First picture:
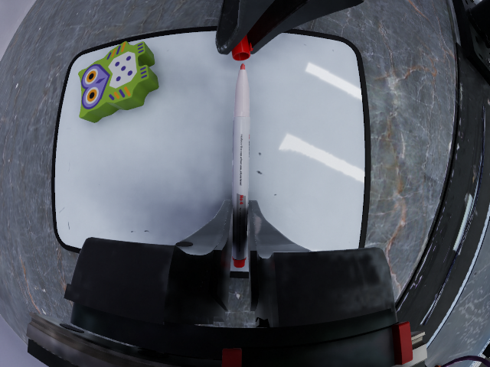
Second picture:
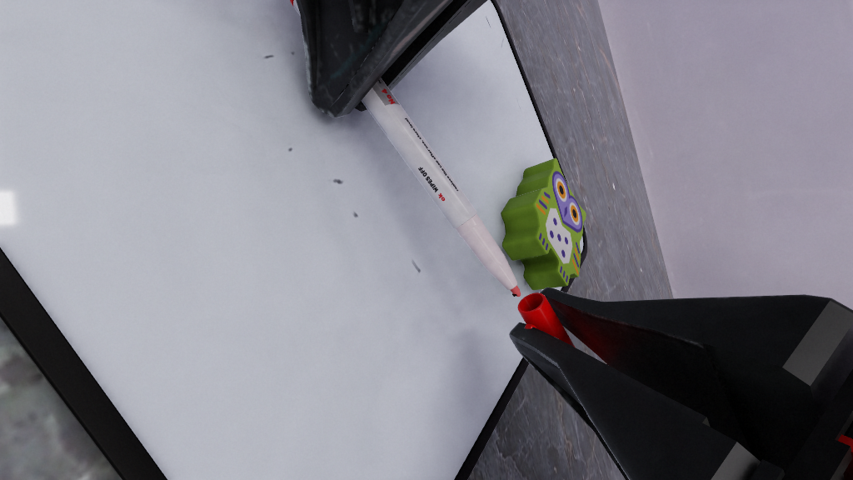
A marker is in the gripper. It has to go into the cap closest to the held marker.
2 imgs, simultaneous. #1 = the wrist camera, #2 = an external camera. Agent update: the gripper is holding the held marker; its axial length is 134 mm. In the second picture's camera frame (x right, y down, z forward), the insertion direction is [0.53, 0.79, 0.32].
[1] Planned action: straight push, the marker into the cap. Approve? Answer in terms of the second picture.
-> No. Swing the marker's rear end 5 degrees right and 16 degrees toward the camera, pivoting on its leading end. Shift the marker 2.4 mm right and 1.4 mm toward the camera. Then guide it straight in.
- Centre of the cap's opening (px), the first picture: (241, 56)
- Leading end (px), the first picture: (242, 63)
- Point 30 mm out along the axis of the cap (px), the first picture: (249, 102)
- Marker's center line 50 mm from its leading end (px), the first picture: (241, 146)
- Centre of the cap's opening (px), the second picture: (531, 302)
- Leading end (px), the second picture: (519, 296)
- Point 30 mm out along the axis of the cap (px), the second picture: (490, 234)
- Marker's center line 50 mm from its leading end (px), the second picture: (436, 180)
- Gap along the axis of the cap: 3.6 mm
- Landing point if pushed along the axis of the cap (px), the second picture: (523, 303)
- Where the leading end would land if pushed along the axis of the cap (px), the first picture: (242, 58)
